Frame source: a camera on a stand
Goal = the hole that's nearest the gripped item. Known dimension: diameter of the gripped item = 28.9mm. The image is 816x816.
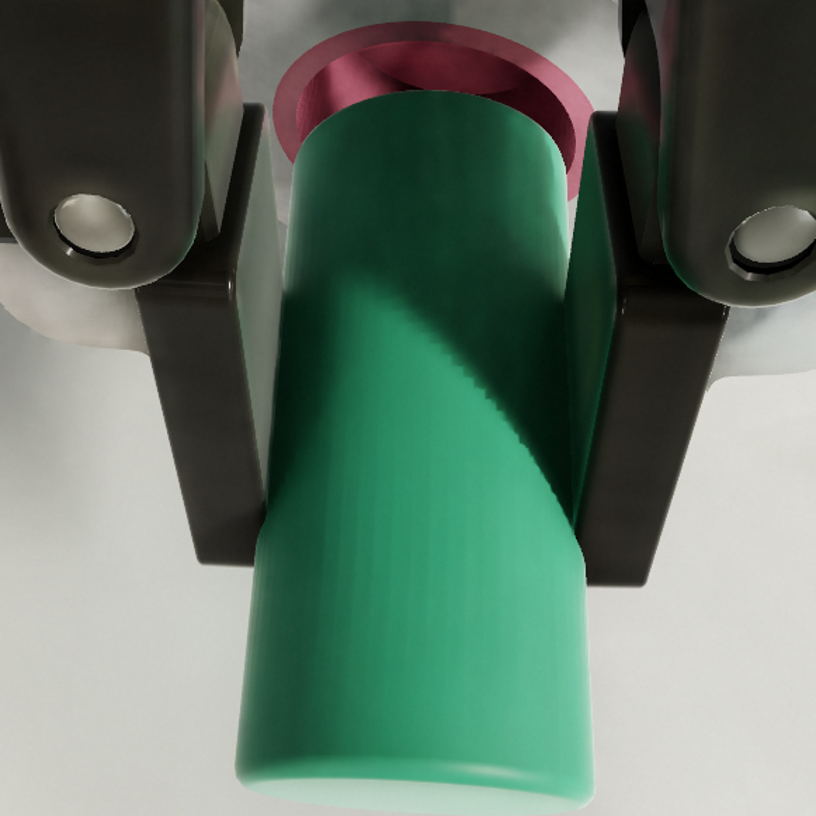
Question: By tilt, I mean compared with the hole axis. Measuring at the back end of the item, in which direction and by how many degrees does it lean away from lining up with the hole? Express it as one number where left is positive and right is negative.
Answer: -6°
